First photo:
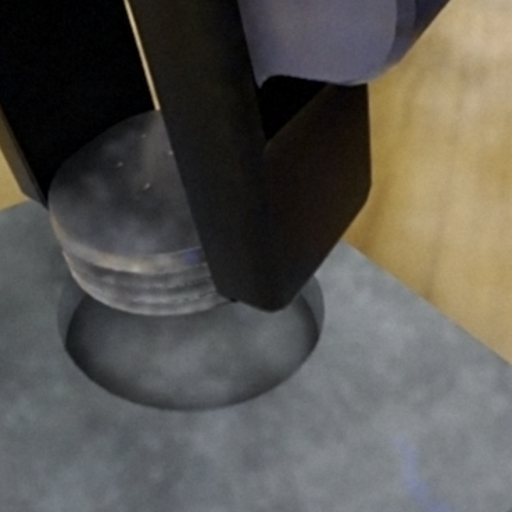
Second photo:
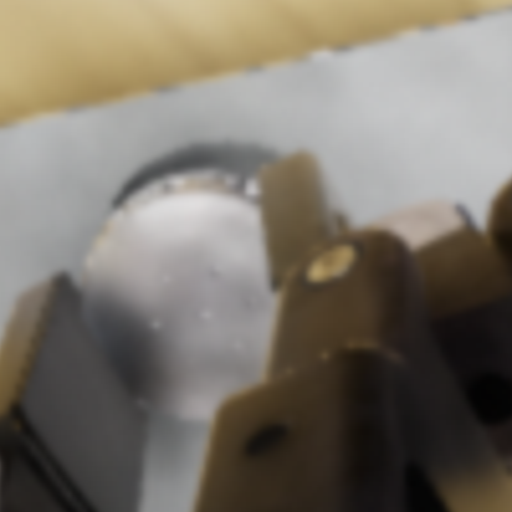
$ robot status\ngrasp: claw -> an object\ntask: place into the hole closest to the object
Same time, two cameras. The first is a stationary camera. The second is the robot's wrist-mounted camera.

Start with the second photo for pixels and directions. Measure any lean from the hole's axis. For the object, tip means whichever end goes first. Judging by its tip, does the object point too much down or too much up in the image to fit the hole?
up
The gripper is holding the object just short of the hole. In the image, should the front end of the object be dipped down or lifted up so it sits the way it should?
down
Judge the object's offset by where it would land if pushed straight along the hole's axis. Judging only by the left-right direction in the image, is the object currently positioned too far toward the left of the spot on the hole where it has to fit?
Yes
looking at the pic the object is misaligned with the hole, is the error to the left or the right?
to the left
